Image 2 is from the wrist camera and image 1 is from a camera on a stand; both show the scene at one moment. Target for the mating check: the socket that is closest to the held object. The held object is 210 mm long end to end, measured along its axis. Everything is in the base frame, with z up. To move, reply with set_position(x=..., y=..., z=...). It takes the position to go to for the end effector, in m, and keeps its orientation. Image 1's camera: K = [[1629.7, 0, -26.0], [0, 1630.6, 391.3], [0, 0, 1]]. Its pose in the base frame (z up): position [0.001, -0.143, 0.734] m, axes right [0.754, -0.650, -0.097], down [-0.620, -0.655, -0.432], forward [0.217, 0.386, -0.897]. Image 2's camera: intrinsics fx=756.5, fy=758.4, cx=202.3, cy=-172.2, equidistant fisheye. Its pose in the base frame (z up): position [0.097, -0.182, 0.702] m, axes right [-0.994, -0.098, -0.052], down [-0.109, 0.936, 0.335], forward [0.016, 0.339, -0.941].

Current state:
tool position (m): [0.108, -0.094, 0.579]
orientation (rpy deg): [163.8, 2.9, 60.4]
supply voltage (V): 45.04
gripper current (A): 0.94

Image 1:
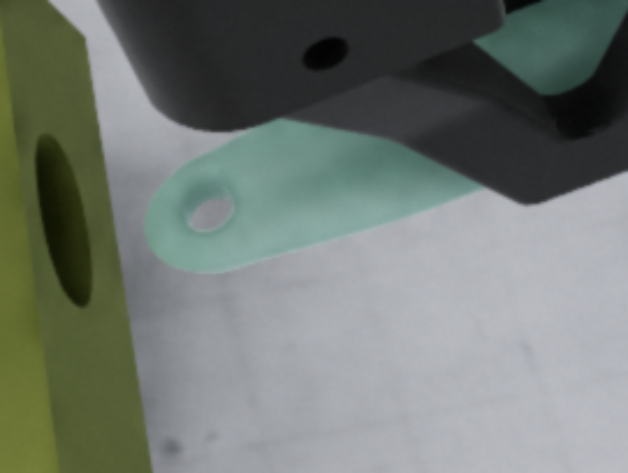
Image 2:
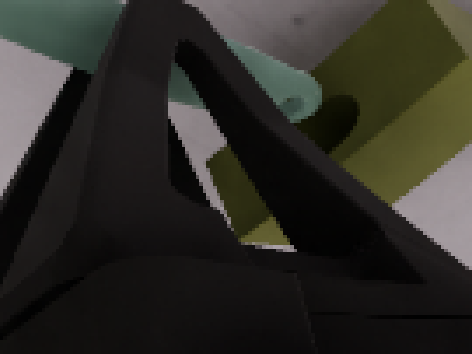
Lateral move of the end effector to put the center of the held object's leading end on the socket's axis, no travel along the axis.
set_position(x=0.111, y=-0.089, z=0.580)

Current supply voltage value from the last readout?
45.04 V
